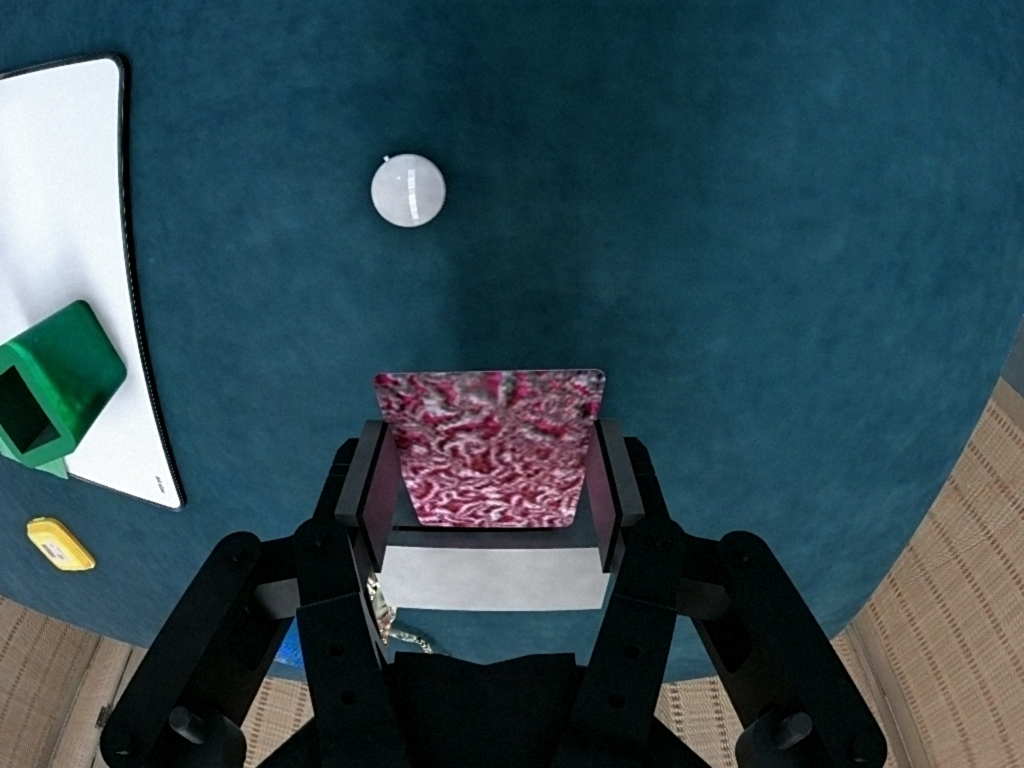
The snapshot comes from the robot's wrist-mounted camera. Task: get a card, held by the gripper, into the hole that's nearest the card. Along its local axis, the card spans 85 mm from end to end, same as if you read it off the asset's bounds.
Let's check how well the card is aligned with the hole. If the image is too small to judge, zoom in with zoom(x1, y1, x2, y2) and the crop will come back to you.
zoom(250, 170, 650, 570)
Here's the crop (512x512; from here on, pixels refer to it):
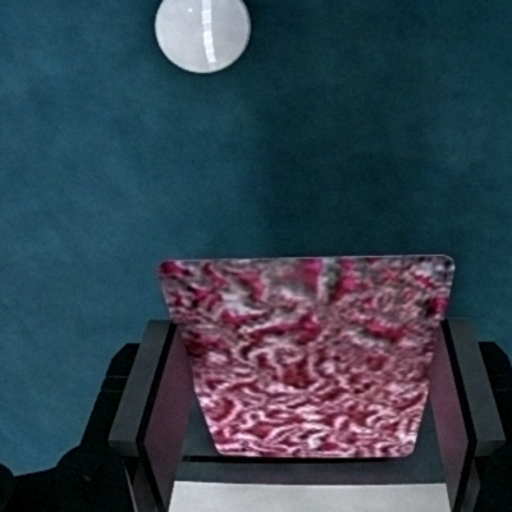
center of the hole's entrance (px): [284, 460]
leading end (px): [315, 456]
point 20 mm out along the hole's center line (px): [280, 415]
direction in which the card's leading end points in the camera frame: [0.00, 0.66, 0.75]
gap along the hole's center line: 5 mm

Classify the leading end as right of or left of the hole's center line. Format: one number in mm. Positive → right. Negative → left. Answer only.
9

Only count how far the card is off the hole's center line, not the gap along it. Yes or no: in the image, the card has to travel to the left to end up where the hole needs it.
Yes

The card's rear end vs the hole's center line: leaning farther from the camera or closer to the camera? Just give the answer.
closer

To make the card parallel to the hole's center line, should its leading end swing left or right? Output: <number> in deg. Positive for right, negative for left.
-1

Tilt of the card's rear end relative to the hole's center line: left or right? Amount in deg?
left, 1 deg

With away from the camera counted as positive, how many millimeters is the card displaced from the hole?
-3 mm

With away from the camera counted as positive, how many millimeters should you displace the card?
3 mm
